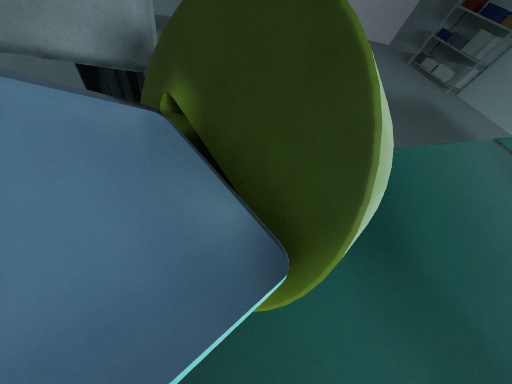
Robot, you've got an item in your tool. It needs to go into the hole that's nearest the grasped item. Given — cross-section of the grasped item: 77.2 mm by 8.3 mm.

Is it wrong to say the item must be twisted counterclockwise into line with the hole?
Yes
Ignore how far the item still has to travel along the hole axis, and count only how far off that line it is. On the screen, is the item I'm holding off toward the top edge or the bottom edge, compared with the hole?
bottom
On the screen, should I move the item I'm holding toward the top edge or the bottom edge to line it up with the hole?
top
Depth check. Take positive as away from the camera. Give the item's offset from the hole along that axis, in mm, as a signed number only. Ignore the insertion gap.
-16
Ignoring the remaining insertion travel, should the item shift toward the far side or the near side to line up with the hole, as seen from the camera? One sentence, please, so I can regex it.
It should shift toward the far side.
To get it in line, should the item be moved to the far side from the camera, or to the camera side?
To the far side from the camera, 16 mm.
